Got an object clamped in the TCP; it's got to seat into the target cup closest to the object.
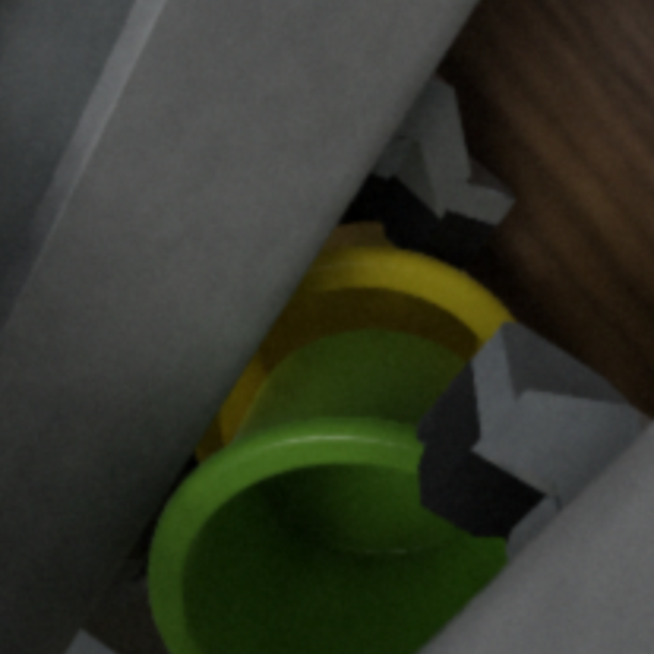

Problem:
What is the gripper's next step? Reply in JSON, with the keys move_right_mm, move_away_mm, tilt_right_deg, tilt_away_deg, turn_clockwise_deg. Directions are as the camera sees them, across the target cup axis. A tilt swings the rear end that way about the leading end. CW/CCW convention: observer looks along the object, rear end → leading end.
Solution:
{"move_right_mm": -1.9, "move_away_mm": -1.1, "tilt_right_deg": 3, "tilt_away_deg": -2, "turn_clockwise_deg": 0}
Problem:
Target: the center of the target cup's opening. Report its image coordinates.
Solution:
(363, 425)
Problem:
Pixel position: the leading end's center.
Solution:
(375, 448)
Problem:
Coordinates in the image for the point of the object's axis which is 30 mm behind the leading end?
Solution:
(358, 574)
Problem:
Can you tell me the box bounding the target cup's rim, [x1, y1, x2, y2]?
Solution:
[221, 288, 510, 544]
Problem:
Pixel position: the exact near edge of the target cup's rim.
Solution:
(367, 287)
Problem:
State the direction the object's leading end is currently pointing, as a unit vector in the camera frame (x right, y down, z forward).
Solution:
[0.11, -0.52, 0.84]
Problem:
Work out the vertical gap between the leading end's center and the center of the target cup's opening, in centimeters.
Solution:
0.5 cm
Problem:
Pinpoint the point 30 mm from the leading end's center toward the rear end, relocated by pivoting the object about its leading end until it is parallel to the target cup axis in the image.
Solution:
(373, 566)
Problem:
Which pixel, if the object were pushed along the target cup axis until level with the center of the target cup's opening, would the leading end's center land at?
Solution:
(376, 432)
